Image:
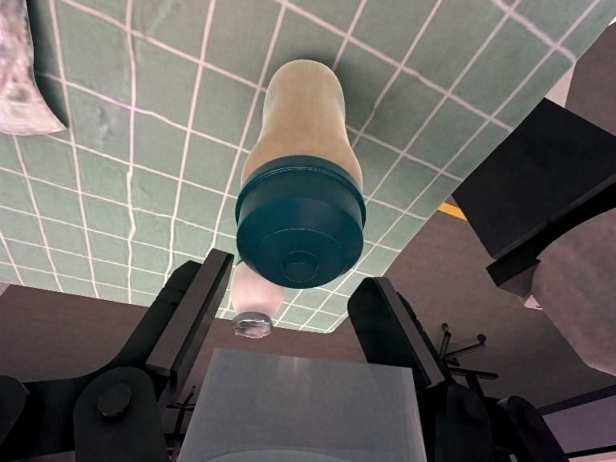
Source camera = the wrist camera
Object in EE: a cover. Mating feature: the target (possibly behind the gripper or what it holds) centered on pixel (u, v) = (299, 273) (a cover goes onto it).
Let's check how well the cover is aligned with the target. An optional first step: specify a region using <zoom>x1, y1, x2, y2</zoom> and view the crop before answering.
<zoom>160, 132, 490, 462</zoom>
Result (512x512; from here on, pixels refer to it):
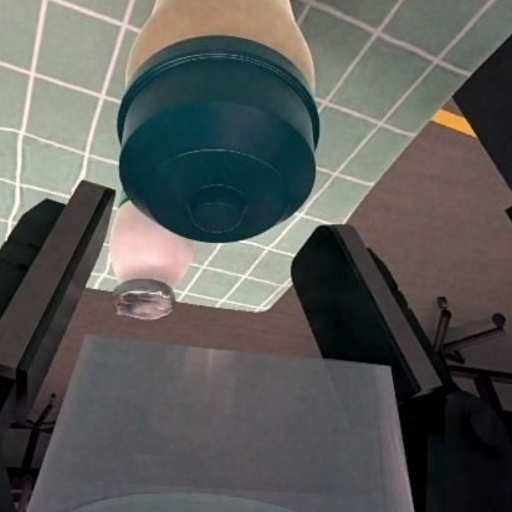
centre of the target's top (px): (217, 218)
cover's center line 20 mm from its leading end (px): (222, 502)
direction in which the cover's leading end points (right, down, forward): [0.09, -0.90, 0.42]
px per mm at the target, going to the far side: 3.1
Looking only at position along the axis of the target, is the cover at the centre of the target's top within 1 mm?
no
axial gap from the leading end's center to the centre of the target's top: 24.7 mm
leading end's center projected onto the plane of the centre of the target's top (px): (233, 226)
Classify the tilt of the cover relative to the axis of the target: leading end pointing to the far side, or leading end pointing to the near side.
near side
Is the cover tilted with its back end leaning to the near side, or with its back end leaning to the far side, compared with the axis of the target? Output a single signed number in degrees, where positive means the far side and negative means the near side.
21
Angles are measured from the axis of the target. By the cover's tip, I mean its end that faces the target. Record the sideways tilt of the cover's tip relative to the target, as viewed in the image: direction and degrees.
Right, 6°
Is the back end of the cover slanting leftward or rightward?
It slants leftward.
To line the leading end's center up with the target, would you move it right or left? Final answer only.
left
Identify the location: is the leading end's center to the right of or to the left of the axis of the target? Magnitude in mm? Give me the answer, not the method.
right, 3.3 mm
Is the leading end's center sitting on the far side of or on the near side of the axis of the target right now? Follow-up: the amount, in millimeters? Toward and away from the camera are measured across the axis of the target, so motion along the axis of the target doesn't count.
far side, 2.5 mm
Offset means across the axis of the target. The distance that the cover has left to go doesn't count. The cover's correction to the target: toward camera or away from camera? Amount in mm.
Toward camera, 2.5 mm.
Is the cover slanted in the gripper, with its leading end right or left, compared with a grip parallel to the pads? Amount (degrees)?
right, 2°
